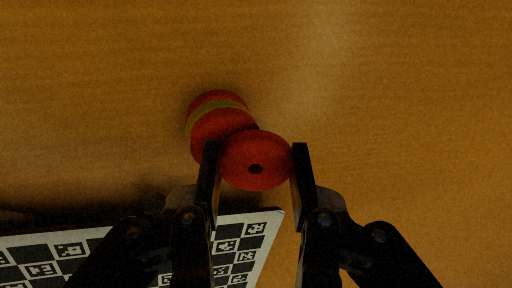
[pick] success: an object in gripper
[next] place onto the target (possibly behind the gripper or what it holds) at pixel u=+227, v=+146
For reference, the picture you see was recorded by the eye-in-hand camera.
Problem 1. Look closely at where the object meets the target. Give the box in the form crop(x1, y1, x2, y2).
crop(150, 60, 350, 260)
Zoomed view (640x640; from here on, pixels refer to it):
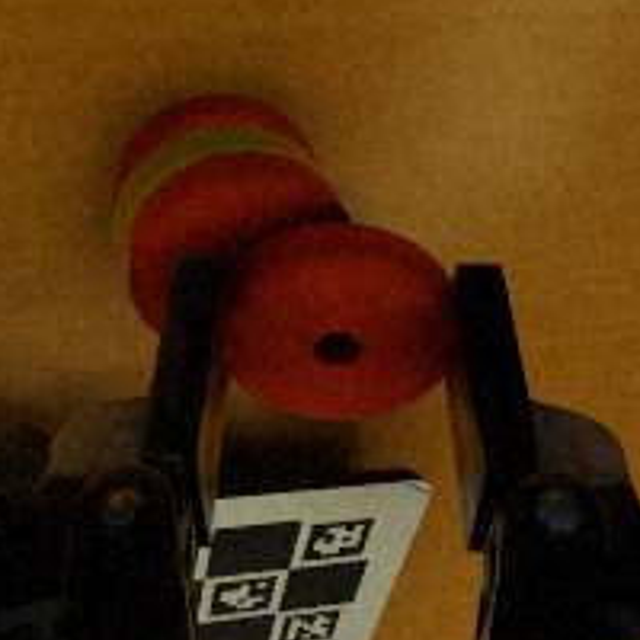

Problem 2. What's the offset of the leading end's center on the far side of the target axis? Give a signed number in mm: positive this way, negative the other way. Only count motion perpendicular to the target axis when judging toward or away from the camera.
6.0

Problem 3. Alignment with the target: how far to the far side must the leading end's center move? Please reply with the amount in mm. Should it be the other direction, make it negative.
-6.0

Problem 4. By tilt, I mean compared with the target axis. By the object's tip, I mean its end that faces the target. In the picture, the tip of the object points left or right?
right
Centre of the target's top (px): (248, 276)
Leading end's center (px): (338, 306)
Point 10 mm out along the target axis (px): (259, 315)
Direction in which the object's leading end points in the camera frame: [0.00, -0.69, 0.72]
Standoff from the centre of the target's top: 7.5 mm
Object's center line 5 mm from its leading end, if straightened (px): (346, 326)
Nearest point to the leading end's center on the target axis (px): (256, 305)
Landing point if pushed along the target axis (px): (326, 278)
